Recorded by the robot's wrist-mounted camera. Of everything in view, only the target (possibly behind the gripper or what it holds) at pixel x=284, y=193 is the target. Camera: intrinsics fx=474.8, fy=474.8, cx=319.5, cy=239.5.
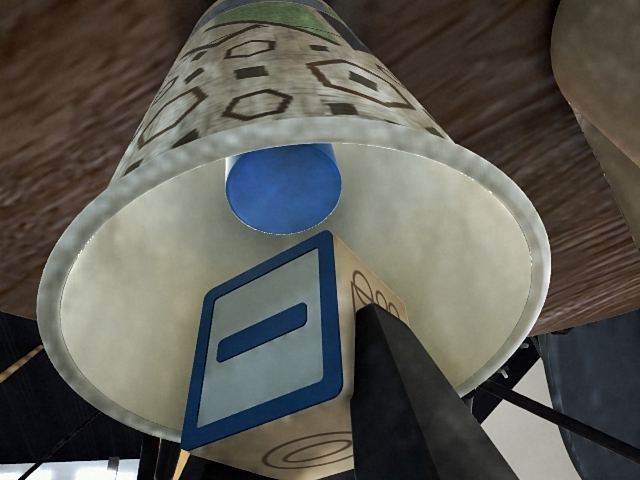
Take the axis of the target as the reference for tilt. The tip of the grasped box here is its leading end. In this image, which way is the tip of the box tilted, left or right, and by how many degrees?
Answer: Right, 2.5 degrees

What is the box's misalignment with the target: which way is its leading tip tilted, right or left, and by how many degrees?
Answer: Right, 2.5 degrees

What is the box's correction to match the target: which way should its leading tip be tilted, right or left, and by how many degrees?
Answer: Left, 2.5 degrees

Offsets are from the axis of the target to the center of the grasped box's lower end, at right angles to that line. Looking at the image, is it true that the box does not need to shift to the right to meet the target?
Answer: Yes

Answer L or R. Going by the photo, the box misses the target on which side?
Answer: R

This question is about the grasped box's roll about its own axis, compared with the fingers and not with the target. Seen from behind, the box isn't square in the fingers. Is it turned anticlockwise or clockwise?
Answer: clockwise

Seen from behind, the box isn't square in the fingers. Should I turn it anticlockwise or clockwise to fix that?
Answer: anticlockwise

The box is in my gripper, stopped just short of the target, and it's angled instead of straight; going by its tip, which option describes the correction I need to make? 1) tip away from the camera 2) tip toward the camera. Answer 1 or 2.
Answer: 1

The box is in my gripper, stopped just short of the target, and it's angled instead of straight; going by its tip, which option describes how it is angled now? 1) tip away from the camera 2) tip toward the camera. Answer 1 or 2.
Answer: 2

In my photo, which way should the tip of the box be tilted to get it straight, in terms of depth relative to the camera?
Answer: Away from the camera
